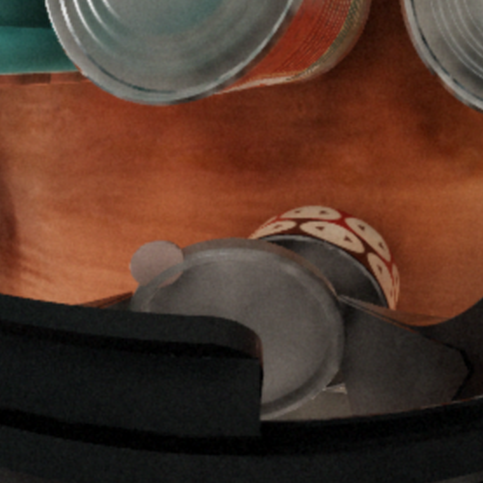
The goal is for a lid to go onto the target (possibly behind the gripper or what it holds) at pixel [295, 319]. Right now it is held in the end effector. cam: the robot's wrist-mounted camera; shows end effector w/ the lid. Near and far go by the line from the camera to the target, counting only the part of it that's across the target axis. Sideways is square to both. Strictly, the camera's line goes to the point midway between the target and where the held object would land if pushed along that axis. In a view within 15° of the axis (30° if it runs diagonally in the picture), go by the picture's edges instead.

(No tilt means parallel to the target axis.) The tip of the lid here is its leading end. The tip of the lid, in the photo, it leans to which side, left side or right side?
left
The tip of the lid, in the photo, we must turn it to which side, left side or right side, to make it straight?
right
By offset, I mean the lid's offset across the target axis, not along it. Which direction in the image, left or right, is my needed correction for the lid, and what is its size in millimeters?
Right, 13.7 mm
